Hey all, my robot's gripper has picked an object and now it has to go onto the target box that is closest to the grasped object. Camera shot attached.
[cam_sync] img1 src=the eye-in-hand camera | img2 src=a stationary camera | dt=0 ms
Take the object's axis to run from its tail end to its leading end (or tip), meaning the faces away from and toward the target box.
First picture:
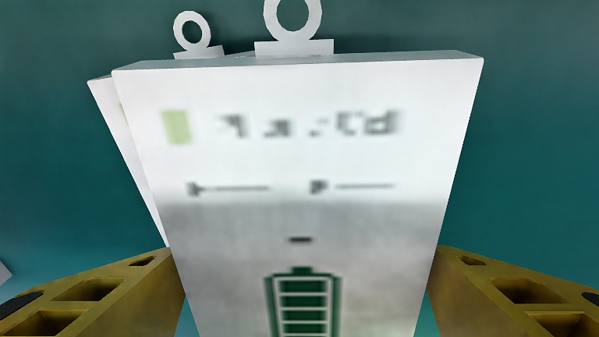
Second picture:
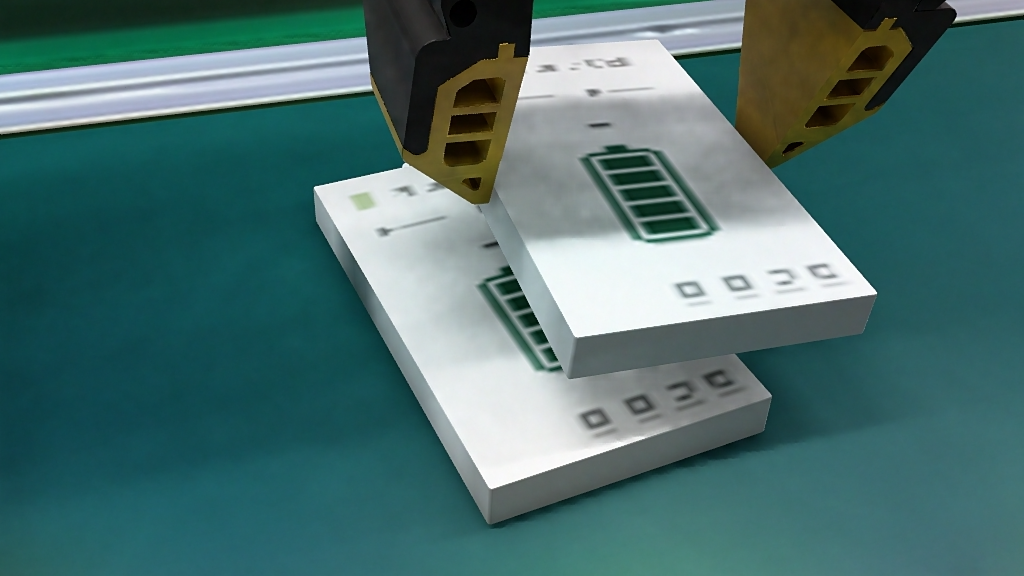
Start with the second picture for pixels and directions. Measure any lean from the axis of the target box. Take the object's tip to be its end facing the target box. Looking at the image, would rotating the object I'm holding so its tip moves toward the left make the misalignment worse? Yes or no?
Yes
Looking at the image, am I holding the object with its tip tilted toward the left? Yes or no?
Yes
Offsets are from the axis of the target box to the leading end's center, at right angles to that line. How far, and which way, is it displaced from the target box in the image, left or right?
24.8 mm right
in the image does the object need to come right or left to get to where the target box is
left
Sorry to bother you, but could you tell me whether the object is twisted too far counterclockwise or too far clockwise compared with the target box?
Clockwise
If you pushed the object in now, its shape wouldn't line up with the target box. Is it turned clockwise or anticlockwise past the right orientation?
It's turned clockwise past it.
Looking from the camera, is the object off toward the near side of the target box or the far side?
Far side
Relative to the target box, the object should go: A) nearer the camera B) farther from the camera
A
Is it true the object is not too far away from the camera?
No
